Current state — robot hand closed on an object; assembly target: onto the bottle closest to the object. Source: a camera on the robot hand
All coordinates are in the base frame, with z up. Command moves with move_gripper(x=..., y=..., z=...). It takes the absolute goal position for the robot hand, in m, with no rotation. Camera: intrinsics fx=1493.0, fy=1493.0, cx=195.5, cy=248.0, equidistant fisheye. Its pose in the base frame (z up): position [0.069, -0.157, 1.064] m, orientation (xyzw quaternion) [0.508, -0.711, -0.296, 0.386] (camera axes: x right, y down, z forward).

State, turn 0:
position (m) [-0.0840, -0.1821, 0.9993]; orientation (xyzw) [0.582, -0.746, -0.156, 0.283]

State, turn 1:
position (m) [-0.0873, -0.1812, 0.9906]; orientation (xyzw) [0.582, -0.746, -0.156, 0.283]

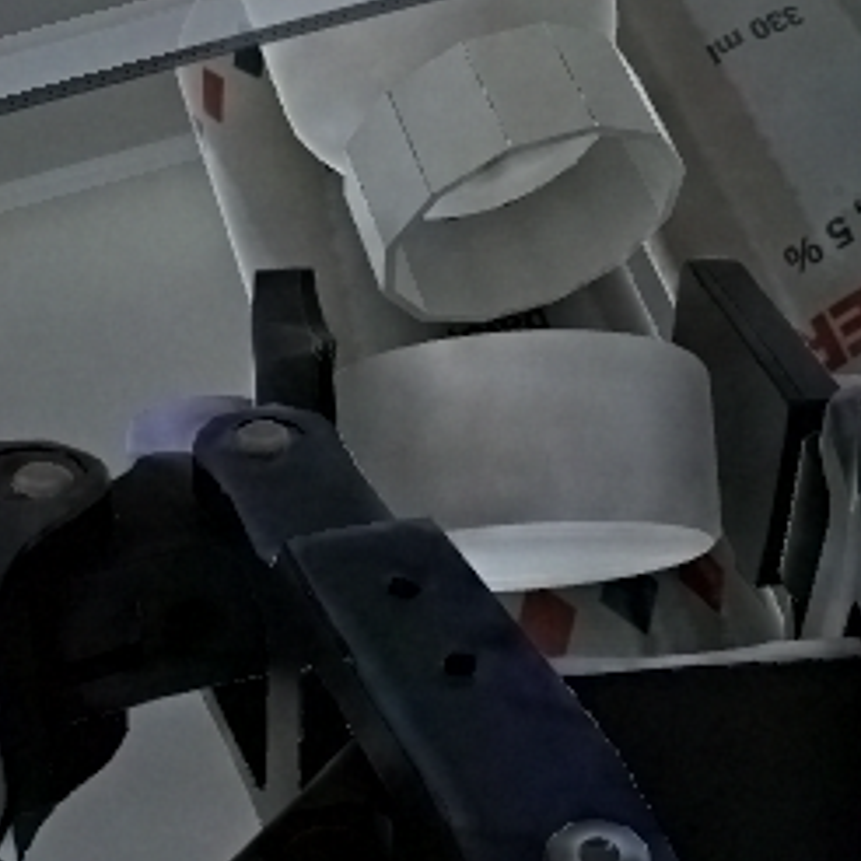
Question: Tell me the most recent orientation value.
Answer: [0.582, -0.746, -0.156, 0.283]

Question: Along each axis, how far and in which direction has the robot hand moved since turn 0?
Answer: [-0.0033, 0.0009, -0.0087]
